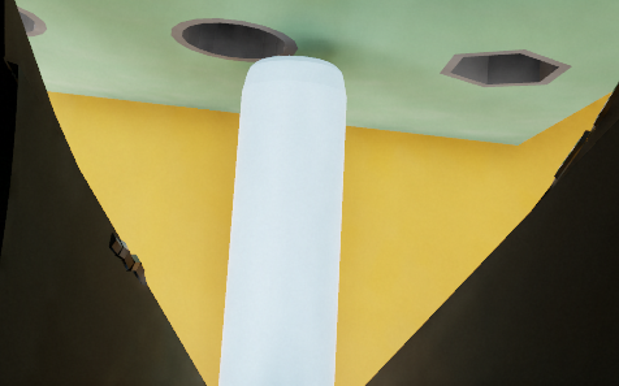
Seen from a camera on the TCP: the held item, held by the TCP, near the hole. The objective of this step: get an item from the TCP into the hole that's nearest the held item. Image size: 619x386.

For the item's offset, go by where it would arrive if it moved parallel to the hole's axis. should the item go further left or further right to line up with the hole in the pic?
further left

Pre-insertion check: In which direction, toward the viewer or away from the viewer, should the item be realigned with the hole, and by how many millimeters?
Away from the viewer, 3.2 mm

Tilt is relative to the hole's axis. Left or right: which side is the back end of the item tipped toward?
Right

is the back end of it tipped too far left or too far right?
right

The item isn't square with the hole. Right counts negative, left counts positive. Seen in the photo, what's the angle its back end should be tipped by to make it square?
3°
